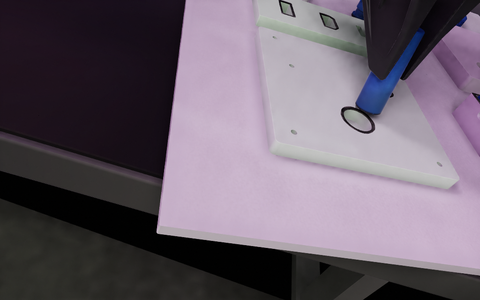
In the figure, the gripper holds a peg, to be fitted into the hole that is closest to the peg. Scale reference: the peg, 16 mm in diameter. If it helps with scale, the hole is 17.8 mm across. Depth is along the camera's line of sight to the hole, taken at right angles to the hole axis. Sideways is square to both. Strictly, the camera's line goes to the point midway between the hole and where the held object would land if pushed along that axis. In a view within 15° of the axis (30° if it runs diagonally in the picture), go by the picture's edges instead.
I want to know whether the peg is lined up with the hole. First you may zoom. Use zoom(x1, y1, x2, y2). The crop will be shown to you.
zoom(300, 60, 400, 160)
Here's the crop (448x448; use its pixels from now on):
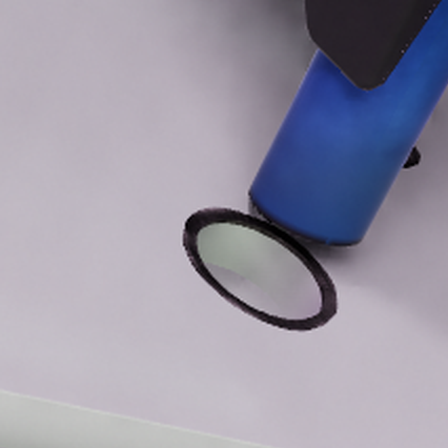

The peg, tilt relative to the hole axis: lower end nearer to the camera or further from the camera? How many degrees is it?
6 degrees nearer

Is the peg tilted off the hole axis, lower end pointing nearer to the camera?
yes

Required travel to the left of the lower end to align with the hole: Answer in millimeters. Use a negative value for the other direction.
0.4

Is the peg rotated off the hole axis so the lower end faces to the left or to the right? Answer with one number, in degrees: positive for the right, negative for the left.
9

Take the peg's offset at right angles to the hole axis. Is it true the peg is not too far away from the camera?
No
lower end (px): (304, 216)
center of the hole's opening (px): (260, 268)
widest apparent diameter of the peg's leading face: 124 px
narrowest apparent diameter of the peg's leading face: 47 px
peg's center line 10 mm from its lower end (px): (338, 150)
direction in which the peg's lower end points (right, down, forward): [-0.24, 0.78, 0.57]
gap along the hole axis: 2.4 mm
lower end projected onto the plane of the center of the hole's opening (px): (294, 229)
